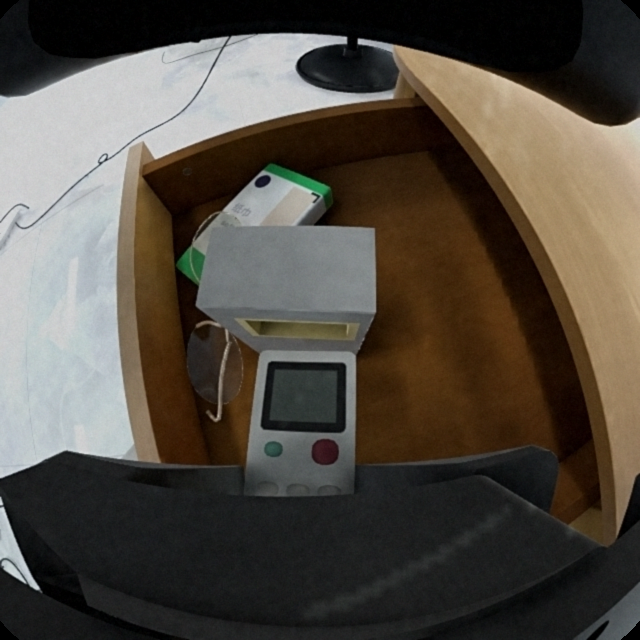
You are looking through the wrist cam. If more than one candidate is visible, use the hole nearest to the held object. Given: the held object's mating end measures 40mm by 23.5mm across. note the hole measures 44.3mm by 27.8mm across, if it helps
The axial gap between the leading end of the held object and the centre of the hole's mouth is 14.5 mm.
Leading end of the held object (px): (309, 362)
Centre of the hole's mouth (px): (299, 330)
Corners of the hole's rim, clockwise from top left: (244, 320), (349, 324), (346, 339), (259, 335)
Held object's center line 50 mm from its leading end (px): (302, 476)
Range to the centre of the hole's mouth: 13.8 cm
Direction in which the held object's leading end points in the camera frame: [0.04, -0.84, 0.54]
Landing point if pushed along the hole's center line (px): (311, 331)

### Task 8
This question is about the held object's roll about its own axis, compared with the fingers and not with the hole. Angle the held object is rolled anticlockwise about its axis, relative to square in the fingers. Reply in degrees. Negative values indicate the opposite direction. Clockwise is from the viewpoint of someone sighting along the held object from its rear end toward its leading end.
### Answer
7

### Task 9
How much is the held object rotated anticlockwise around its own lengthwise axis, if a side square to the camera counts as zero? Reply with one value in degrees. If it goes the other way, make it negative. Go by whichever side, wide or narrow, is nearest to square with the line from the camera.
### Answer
6

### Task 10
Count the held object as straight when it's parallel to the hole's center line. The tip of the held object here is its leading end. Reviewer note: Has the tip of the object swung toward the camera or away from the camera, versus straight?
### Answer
The tip has swung 17° away from the camera.

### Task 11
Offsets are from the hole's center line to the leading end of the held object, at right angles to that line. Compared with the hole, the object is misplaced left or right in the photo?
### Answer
Right

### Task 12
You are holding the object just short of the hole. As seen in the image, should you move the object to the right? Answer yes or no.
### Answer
No

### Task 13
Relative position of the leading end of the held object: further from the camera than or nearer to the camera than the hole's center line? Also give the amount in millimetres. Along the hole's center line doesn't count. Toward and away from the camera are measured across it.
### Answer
Further, 0.3 mm

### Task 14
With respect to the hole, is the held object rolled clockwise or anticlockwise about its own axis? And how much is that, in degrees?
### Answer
Anticlockwise, 1°
